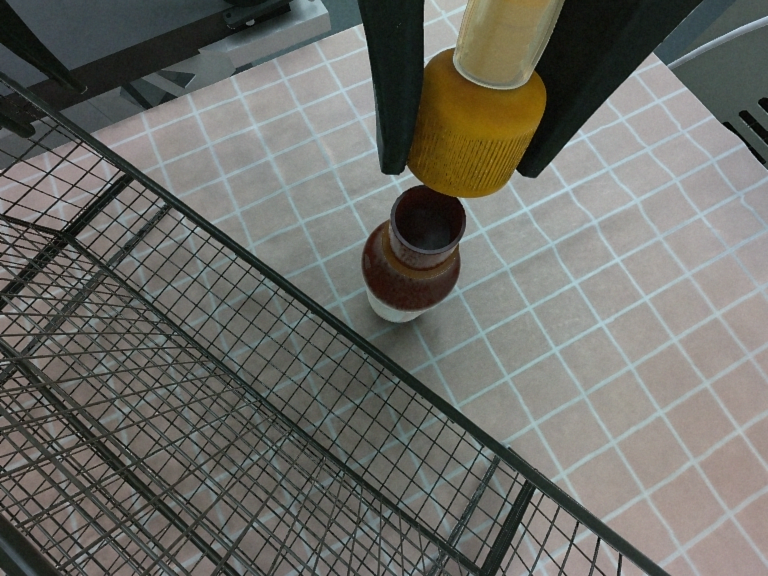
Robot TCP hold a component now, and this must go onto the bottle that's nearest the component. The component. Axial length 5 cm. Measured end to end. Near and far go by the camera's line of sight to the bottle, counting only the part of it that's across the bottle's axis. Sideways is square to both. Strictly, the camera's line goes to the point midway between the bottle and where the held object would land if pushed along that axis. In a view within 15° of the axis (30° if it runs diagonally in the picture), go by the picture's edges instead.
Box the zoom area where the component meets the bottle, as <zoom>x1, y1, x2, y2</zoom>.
<zoom>250, 0, 590, 340</zoom>
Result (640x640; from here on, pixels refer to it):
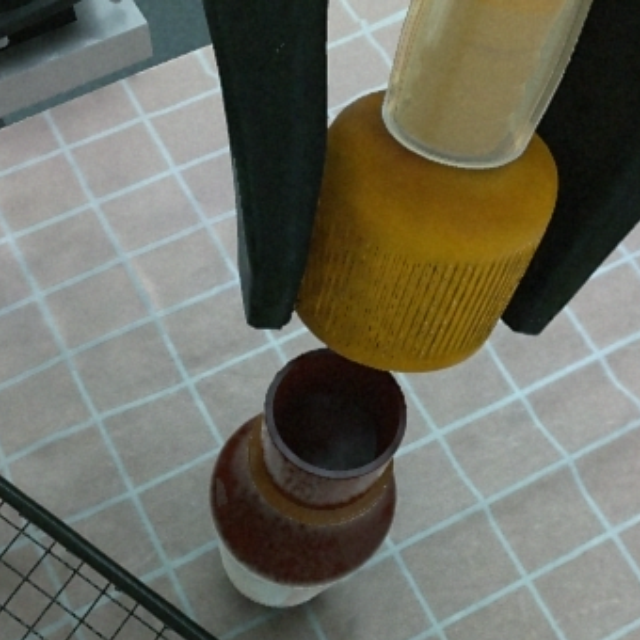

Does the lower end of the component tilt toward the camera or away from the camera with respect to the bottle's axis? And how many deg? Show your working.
Lower end at (389, 296)
30 mm back along its center line: (493, 29)
If it were straight, that would be at (483, 72)
The difference has a component of 56.4 px away from the camera
At about 7.86 px/mm, that's 56.4 / 7.86 = 7.2 mm
Its back end leans asin(7.2 / 30) = 14° that way, so its lower end points toward the camera
Answer: 14° toward

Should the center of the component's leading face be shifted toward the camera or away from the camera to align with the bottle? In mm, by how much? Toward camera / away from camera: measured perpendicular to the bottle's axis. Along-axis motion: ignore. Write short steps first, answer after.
Lower end at (389, 296), bottle at (336, 410)
Gap along the axis ≈ 8.9 mm
Pushed straight on, it lands at (374, 332)
Its miss has a component of 86.6 px away from the camera
Scale that way ≈ 5.26 px/mm
Offset = 86.6 / 5.26 = 16.5 mm
Answer: 16.5 mm toward

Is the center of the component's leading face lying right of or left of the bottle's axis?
right

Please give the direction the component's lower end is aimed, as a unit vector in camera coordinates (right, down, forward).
[-0.08, 0.42, 0.90]

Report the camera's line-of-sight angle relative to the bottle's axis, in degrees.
29
